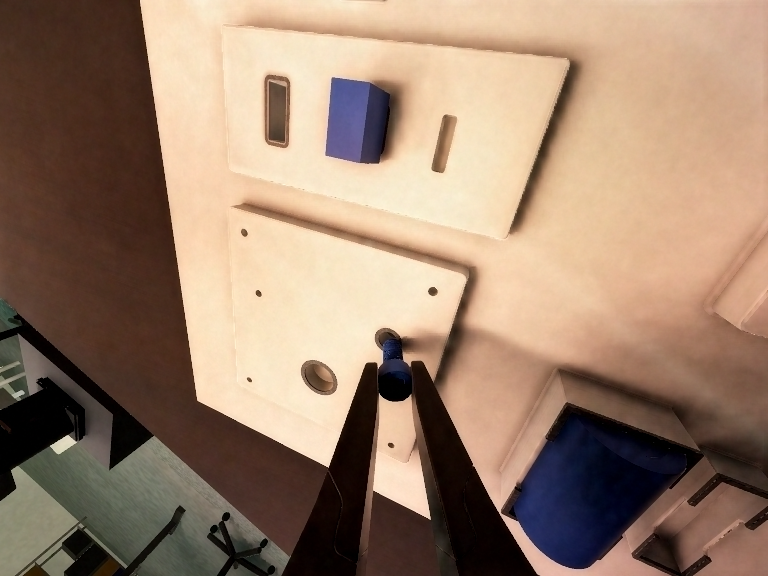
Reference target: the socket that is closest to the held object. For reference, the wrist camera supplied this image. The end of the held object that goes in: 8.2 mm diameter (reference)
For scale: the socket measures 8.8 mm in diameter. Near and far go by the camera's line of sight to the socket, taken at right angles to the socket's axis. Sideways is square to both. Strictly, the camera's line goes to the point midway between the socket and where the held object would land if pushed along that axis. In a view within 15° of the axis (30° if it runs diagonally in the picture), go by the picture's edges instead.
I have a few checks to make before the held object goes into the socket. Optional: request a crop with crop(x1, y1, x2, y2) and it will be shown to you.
crop(320, 300, 430, 410)
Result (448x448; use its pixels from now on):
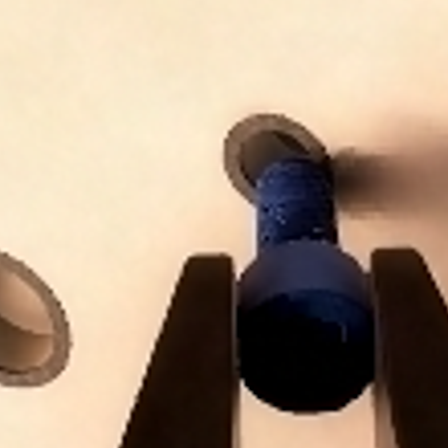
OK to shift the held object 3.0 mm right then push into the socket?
No. That move goes the wrong way. Swing the held object's back end 17 degrees left and 14 degrees farther from the camera, pivoting on its leading end. Move the held object 3.0 mm left. Then push it straight in.
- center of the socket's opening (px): (276, 166)
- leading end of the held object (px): (293, 191)
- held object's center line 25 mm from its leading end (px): (307, 335)
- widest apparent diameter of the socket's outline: 82 px
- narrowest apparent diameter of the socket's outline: 66 px
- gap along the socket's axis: 2.1 mm
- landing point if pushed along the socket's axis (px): (300, 181)
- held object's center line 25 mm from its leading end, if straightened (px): (201, 341)
